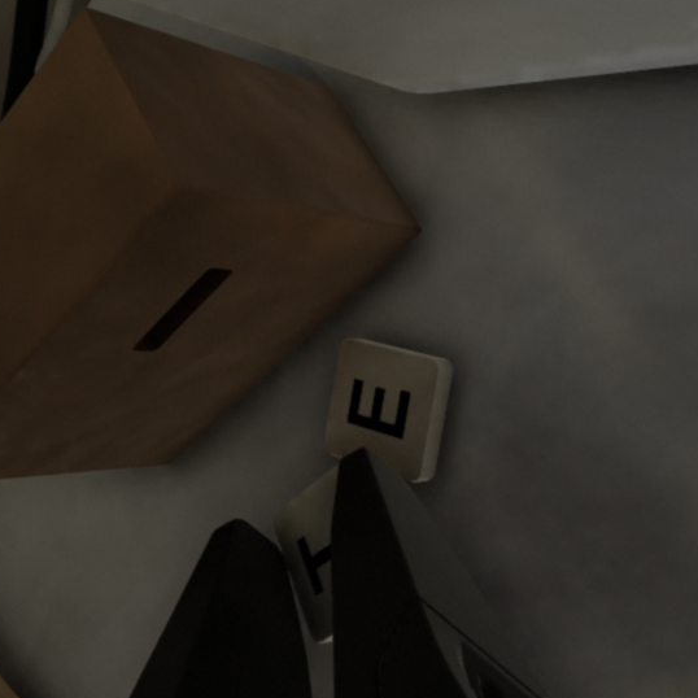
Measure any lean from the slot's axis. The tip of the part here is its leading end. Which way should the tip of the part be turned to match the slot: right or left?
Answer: Left

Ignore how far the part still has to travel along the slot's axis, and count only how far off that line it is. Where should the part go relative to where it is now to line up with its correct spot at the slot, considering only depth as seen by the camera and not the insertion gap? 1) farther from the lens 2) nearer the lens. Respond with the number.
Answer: 2

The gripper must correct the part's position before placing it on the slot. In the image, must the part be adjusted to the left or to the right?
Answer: To the left
